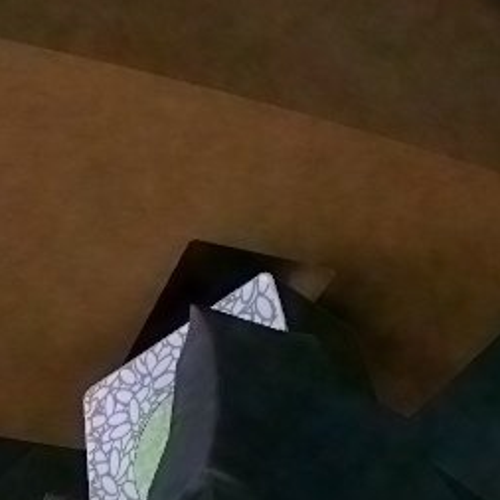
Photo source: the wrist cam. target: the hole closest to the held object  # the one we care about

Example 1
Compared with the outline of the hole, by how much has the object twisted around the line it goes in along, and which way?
Clockwise, 28°.
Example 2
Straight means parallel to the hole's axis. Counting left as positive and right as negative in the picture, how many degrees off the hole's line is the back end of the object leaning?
-6°
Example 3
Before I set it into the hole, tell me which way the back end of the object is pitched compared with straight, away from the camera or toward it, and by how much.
Toward the camera by 2°
